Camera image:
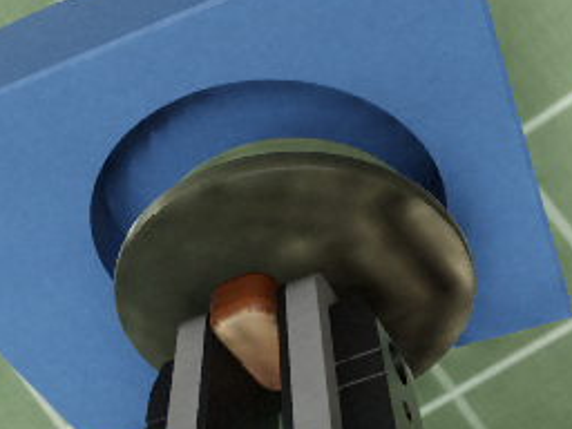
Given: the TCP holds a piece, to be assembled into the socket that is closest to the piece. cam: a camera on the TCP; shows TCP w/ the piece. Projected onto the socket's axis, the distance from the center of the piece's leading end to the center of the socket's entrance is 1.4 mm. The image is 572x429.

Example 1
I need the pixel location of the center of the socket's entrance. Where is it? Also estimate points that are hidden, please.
(267, 232)

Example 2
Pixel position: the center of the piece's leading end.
(290, 248)

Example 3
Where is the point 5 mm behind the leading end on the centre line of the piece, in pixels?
(291, 268)

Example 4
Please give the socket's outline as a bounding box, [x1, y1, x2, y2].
[89, 80, 447, 347]

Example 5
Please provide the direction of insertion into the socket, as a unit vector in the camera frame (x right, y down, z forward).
[0.01, -0.61, 0.79]

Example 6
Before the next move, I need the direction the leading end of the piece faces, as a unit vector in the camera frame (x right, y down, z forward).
[0.02, -0.61, 0.79]

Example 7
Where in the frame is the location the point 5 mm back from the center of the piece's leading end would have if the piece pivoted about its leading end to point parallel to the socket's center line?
(291, 268)

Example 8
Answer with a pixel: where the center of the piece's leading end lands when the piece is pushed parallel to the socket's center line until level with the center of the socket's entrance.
(290, 242)

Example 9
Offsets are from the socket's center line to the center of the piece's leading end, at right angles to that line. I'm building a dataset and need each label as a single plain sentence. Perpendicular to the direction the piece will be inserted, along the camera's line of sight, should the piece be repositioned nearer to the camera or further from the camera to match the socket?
It should be repositioned nearer to the camera.

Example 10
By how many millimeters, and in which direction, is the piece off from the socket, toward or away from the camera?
2.7 mm away from the camera

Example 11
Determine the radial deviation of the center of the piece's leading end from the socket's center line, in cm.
0.48
